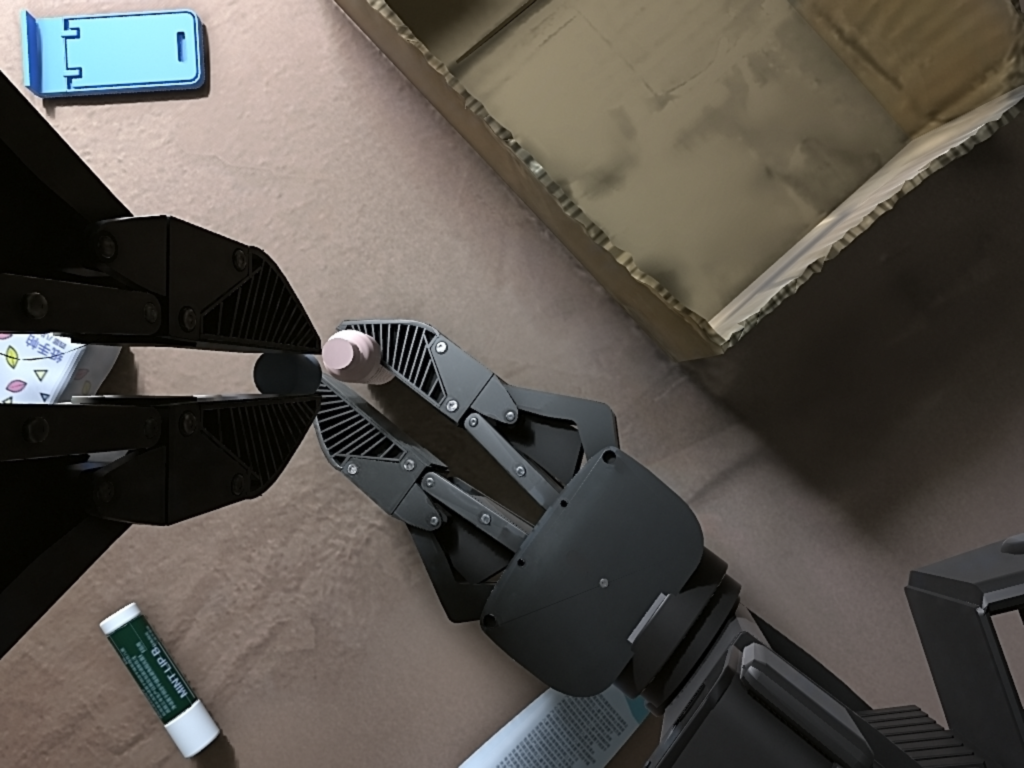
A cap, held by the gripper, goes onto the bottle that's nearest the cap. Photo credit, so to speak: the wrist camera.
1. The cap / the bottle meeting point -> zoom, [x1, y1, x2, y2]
[240, 340, 370, 470]
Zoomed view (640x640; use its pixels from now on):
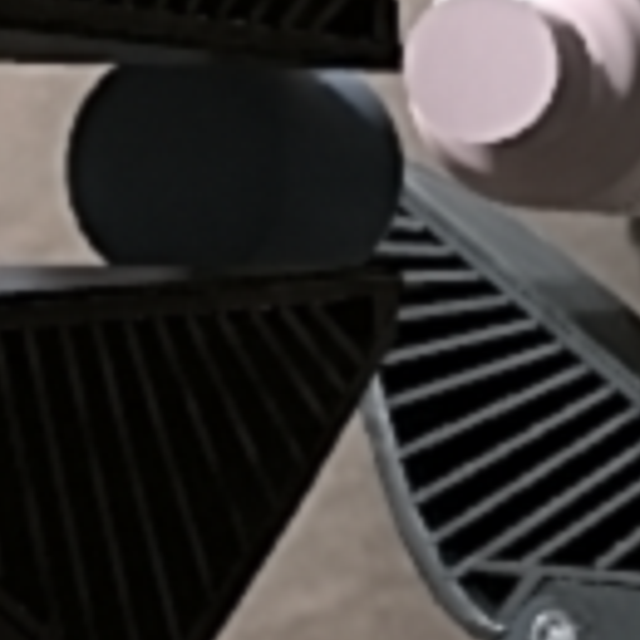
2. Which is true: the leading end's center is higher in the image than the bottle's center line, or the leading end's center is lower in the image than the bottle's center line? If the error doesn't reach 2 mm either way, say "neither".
Lower
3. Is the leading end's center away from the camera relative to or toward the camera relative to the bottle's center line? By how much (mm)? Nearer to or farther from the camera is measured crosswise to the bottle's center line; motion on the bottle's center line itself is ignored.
Away, 2.5 mm
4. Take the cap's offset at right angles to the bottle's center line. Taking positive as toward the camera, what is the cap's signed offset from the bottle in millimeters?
-2.5 mm
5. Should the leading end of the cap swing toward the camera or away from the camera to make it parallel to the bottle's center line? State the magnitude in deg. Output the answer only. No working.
Away, 14°
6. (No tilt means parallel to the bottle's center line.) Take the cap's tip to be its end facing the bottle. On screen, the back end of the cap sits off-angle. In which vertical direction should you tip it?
Up
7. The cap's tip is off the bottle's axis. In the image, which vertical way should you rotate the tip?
Down
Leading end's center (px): (307, 172)
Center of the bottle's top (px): (480, 65)
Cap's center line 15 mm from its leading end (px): (165, 167)
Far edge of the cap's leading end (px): (206, 155)
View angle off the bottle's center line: 16°
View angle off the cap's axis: 33°
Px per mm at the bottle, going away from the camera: 13.5
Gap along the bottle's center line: 27.2 mm
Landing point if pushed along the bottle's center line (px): (428, 182)
